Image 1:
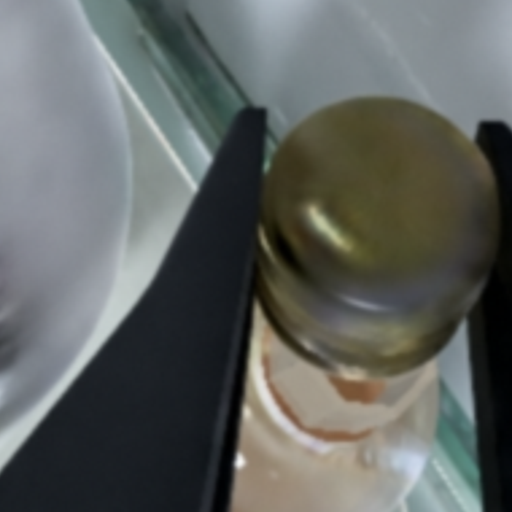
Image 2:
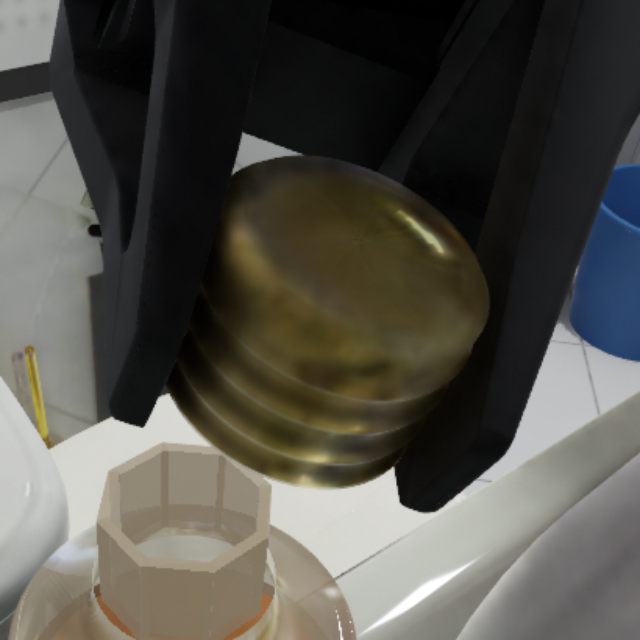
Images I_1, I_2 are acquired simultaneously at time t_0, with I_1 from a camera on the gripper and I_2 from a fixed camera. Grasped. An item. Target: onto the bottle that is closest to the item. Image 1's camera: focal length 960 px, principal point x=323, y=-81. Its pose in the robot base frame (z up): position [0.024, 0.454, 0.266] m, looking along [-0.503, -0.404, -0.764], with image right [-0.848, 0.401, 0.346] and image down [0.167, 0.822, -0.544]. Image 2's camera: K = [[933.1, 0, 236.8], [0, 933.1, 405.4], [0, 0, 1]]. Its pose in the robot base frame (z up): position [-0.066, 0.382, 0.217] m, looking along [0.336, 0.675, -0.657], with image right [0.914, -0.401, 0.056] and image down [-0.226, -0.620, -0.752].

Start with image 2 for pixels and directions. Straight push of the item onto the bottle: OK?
Not yet. Tilt the item's tail end 15.0° left and 6.0° to the far side, pivoting on its leading end. Move the item 10.0 mm left and 2.8 mm to the far side. Then guide it straight on.
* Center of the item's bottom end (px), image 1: x=361, y=262
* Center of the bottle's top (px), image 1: x=369, y=335
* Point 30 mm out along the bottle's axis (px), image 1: x=471, y=278
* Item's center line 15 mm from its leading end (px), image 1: x=378, y=206
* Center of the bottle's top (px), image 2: x=186, y=503
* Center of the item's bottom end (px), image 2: x=290, y=379
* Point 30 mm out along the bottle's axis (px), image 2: x=193, y=286
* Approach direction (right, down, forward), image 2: [-0.06, 0.75, 0.66]
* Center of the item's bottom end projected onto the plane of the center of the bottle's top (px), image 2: x=272, y=527
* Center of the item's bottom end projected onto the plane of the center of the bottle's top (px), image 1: x=301, y=306
